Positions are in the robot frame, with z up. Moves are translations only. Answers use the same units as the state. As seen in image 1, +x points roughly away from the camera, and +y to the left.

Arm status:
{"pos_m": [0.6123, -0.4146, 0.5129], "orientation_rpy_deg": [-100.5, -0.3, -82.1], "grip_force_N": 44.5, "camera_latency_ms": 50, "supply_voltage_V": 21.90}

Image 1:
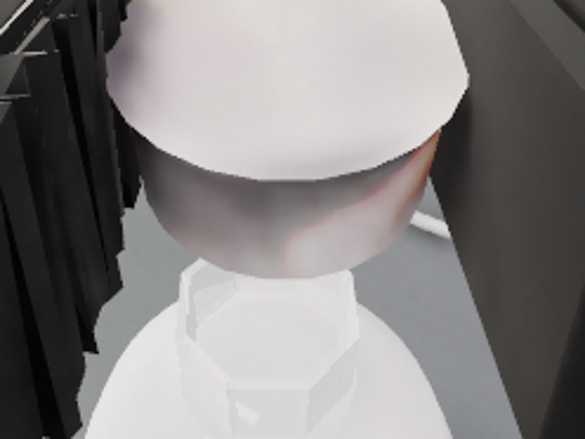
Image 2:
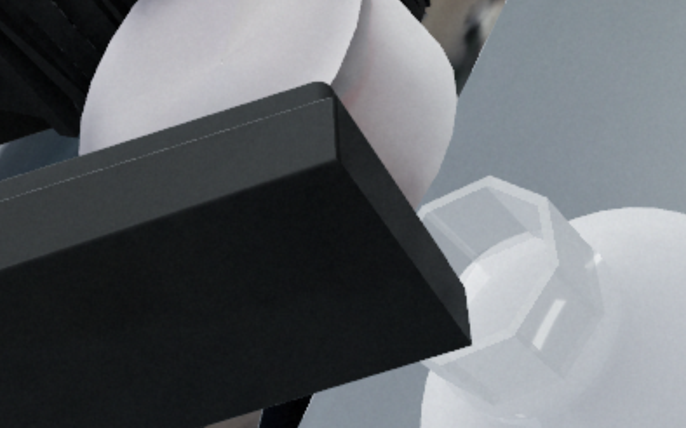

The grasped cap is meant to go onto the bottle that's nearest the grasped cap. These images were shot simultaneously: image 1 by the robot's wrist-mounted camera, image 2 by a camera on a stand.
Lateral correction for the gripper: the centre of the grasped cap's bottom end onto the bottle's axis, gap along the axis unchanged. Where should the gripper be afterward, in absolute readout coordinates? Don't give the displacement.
[0.6117, -0.4129, 0.5129]
